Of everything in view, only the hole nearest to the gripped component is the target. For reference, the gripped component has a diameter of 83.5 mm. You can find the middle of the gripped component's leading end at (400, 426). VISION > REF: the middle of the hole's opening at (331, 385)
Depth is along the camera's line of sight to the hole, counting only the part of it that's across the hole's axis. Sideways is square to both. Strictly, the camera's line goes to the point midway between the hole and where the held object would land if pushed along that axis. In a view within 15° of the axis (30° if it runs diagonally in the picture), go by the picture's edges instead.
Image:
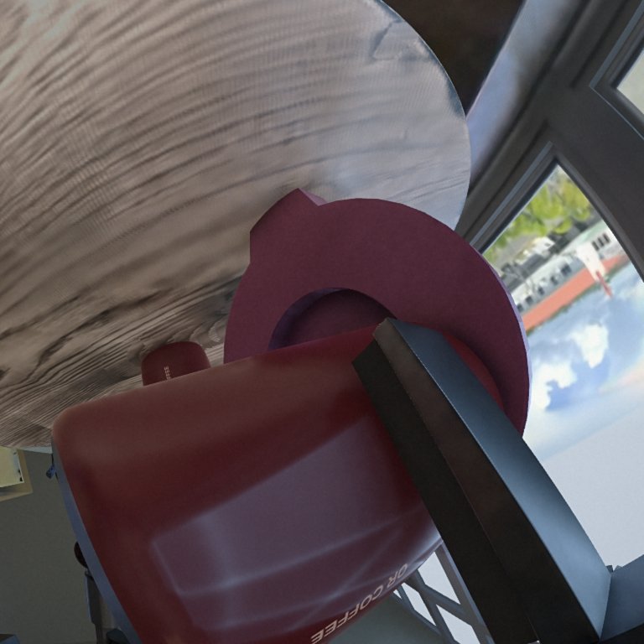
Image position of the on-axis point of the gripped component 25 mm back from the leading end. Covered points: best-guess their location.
(368, 447)
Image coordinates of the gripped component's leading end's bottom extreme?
(437, 516)
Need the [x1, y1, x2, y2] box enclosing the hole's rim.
[265, 287, 423, 477]
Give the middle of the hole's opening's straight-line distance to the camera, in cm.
15.2 cm
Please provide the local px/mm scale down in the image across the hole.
2.2
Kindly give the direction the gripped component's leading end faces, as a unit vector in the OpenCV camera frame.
[0.62, -0.03, 0.78]
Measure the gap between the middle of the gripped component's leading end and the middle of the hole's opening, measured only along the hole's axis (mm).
2
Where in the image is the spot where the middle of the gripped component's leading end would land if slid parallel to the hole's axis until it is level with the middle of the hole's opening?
(402, 425)
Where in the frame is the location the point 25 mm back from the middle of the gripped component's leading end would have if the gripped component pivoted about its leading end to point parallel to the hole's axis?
(368, 447)
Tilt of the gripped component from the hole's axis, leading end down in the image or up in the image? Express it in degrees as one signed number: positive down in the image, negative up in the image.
-1
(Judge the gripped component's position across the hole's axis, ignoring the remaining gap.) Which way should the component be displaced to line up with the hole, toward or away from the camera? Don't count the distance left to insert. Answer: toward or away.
away
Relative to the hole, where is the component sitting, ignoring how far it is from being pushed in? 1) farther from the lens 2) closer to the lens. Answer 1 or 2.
2
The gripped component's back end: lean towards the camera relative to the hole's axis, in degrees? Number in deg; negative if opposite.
-1
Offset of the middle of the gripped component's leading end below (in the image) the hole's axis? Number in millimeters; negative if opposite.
+27
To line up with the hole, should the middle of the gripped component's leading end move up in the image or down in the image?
up
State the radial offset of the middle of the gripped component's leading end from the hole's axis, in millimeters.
38
